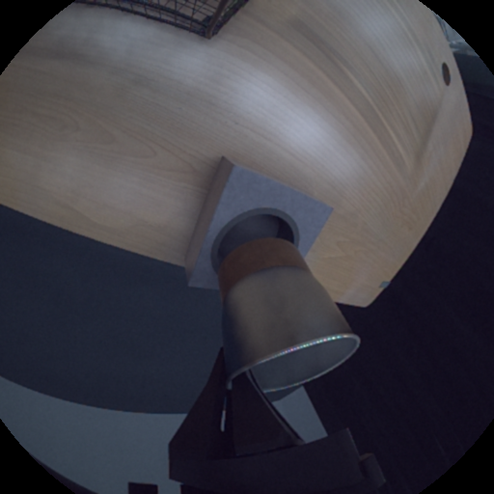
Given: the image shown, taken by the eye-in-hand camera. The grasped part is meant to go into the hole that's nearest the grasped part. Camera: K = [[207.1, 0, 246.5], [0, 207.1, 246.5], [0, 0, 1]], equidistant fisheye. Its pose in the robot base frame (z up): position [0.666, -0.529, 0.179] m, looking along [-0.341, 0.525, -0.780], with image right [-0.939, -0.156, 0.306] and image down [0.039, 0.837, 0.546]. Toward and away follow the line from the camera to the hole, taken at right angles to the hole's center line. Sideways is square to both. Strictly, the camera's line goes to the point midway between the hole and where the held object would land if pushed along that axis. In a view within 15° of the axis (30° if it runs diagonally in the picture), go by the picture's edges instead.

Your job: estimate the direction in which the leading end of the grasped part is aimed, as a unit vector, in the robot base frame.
[-0.11, -0.06, -0.99]
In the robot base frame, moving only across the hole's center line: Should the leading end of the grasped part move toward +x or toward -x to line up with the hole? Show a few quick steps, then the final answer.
Move to the right ≈ 6.6 mm, along [-0.82, -0.57, 0.00]
Move further from the camera ≈ 0.1 mm, along [-0.57, 0.82, 0.00]
x: 6.6 × -0.82 + 0.1 × -0.57 = -5.5 mm
So: -x
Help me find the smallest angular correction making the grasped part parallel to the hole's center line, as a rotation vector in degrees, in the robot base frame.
[4, -6, 0]
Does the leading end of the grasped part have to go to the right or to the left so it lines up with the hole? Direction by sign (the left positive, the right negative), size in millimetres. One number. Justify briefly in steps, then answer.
Leading end at (261, 273), hole at (257, 251)
Gap along the axis ≈ 24.6 mm
Pushed straight in, it lands at (251, 255)
Its miss has a component of 7.5 px to the left
Scale that way ≈ 1.14 px/mm
Offset = 7.5 / 1.14 = 6.6 mm
So: -6.6
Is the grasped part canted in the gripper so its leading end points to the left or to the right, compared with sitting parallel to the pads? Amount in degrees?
Right, 1°
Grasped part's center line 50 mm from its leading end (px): (280, 326)
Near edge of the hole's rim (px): (240, 220)
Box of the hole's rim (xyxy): [217, 214, 294, 282]
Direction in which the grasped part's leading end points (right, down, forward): [-0.19, -0.60, 0.78]
